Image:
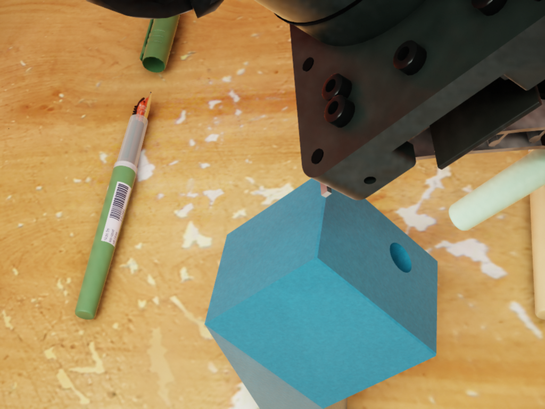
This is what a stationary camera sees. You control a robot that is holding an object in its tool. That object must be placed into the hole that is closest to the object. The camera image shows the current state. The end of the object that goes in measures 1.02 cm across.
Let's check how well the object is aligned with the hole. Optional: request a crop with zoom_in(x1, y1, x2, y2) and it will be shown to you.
zoom_in(315, 90, 545, 320)
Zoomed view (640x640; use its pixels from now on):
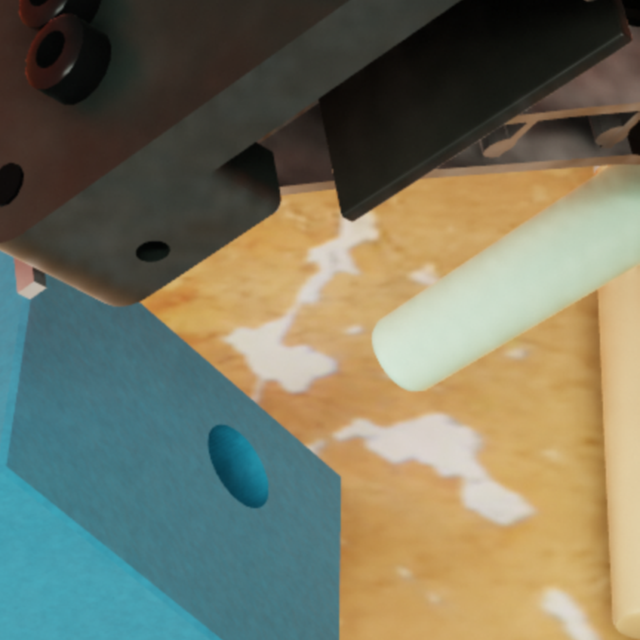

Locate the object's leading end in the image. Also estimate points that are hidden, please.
(395, 359)

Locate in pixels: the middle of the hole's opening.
(238, 466)

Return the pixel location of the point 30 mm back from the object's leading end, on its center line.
(611, 223)

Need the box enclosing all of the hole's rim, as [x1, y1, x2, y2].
[207, 424, 268, 508]

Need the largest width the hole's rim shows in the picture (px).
93 px

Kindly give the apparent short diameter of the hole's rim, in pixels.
45 px

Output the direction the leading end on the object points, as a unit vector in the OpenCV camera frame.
[-0.64, 0.49, 0.60]

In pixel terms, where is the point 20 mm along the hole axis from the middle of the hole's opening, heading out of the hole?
(373, 390)

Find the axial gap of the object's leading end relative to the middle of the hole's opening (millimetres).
24.9 mm

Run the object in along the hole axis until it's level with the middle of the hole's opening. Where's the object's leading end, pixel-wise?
(227, 454)

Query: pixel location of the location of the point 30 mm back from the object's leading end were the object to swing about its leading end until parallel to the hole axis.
(622, 231)

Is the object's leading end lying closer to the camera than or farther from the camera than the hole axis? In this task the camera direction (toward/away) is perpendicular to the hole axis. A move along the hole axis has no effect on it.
closer

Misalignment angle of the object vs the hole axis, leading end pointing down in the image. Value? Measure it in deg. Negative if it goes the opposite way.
2

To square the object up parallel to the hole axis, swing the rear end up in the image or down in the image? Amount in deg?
down, 2°

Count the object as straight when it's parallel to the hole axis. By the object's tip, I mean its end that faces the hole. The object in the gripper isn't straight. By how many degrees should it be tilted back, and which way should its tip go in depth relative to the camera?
3°, tip toward the camera

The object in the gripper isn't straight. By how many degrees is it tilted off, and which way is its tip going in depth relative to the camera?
3°, tip away from the camera

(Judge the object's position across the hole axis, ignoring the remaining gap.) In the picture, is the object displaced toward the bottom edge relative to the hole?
No

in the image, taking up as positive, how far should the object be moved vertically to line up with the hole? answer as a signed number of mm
-1.9 mm
